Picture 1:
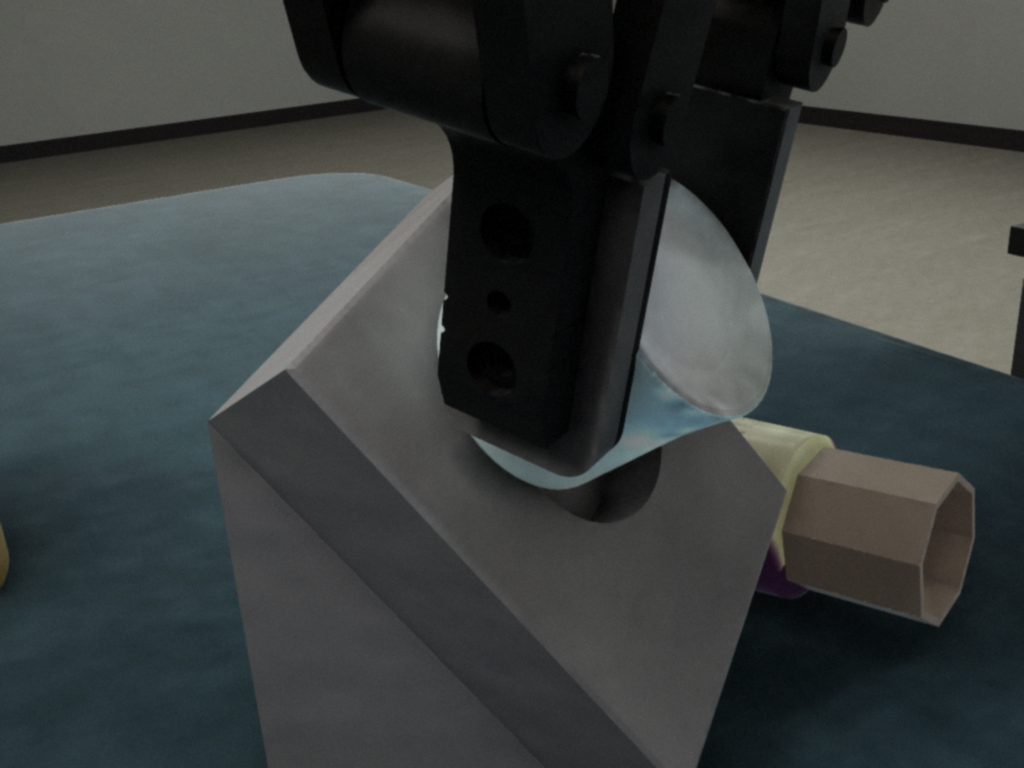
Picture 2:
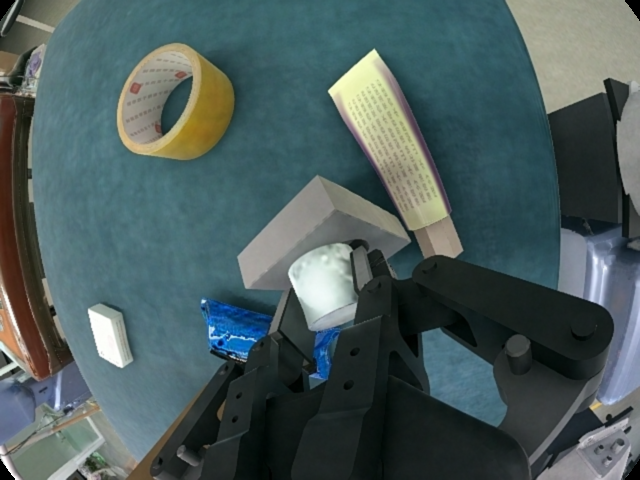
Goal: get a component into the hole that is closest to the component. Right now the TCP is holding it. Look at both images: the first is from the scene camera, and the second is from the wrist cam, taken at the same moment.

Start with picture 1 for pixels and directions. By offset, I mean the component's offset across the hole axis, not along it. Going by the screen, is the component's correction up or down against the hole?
The correction is down on the screen.
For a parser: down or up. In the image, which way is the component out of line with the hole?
up
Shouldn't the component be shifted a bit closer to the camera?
No
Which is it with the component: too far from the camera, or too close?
Too close to the camera, 8.0 mm.
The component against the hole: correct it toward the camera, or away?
away
